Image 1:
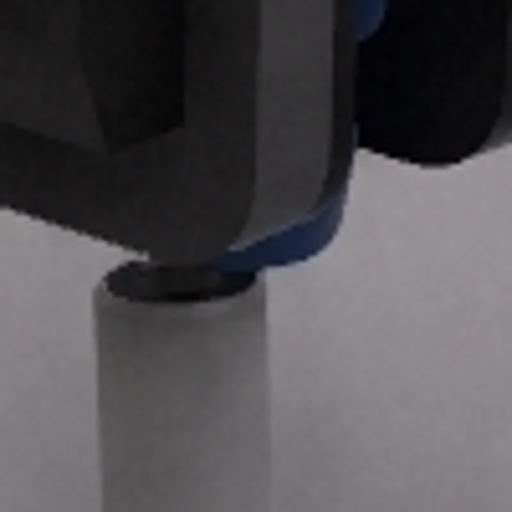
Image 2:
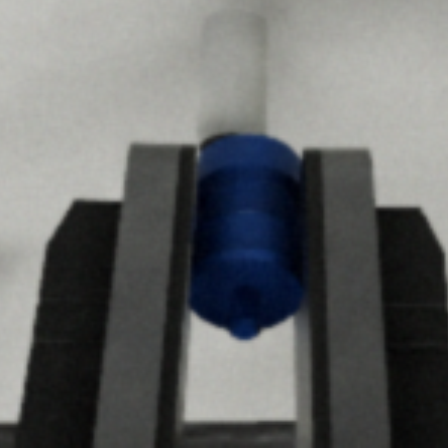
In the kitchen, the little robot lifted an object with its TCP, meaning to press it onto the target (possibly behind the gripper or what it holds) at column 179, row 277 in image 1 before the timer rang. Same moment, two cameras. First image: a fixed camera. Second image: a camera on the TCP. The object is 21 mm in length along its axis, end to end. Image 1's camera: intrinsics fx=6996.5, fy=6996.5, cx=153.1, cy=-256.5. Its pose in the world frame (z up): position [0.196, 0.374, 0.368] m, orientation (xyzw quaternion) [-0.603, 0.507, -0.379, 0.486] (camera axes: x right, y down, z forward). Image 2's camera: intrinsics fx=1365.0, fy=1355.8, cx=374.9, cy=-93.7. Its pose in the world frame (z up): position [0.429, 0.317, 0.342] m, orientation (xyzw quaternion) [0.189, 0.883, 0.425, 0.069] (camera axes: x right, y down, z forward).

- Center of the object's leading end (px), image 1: [205, 204]
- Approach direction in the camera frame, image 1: [0.03, 0.97, 0.24]
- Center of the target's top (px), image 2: [230, 150]
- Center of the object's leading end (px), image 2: [248, 173]
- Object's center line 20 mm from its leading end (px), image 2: [244, 327]
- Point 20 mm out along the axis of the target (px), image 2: [225, 322]
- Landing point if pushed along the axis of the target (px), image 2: [249, 135]
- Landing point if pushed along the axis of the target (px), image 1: [208, 302]

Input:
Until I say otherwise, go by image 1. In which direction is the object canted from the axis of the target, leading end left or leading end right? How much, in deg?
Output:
Left, 11°

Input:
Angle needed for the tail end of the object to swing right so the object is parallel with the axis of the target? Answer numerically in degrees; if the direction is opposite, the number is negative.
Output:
-11

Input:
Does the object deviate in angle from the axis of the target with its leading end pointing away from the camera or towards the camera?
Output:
Away

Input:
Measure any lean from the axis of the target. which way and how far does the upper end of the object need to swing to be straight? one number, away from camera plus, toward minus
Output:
+10°

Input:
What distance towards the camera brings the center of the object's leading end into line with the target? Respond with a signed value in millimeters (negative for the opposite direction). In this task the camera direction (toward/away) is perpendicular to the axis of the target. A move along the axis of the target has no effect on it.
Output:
-3.7

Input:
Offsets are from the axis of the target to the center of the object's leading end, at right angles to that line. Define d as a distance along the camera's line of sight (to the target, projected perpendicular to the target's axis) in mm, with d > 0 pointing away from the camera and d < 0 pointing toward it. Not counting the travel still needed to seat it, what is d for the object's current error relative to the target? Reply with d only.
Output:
-3.7
